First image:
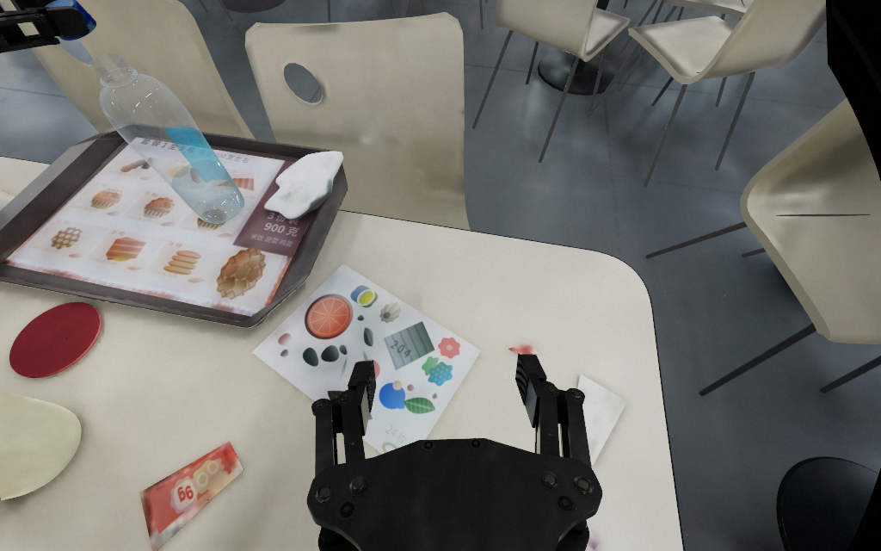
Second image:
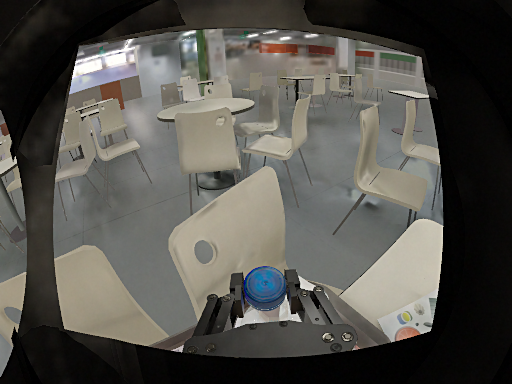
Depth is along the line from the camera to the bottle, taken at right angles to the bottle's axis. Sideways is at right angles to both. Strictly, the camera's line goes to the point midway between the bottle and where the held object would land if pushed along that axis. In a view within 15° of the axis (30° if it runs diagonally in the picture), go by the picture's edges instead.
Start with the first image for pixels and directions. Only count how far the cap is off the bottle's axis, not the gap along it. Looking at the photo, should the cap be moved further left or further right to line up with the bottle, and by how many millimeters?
Further right, 2 mm
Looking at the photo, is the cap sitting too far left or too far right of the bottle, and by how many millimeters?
Too far left, 2 mm
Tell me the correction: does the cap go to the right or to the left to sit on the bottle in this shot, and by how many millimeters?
To the right, 2 millimeters
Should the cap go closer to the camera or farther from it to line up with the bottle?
Closer
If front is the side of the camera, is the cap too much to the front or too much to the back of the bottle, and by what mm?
Too much to the back, 7 mm.
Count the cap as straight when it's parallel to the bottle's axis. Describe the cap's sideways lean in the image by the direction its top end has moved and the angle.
Left, 7°
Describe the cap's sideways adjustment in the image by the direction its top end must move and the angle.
Right, 7°
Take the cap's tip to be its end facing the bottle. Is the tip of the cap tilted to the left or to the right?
The tip is tilted to the right.
